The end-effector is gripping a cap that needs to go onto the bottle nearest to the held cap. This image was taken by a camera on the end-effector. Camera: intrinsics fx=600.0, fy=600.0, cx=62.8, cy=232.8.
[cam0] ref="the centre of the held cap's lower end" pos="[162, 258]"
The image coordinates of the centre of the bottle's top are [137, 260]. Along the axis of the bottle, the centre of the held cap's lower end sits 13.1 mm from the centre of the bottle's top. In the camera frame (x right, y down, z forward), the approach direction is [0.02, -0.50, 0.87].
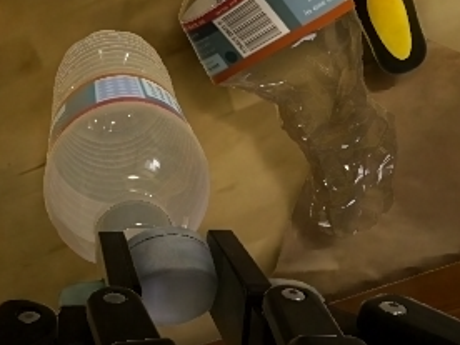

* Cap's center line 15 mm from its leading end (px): [171, 299]
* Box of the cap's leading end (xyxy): [115, 224, 208, 287]
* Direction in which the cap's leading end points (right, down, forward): [-0.05, -0.70, 0.71]
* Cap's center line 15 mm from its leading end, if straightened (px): [168, 288]
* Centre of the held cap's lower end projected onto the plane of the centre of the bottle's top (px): [156, 234]
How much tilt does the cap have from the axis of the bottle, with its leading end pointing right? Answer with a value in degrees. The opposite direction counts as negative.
-1
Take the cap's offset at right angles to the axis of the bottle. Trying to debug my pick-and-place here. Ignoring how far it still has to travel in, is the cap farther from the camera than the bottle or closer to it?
Closer
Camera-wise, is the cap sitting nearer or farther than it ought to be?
nearer
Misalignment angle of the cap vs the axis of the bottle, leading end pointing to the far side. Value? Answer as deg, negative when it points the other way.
-15
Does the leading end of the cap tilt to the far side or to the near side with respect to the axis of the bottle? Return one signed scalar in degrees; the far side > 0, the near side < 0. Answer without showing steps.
-15
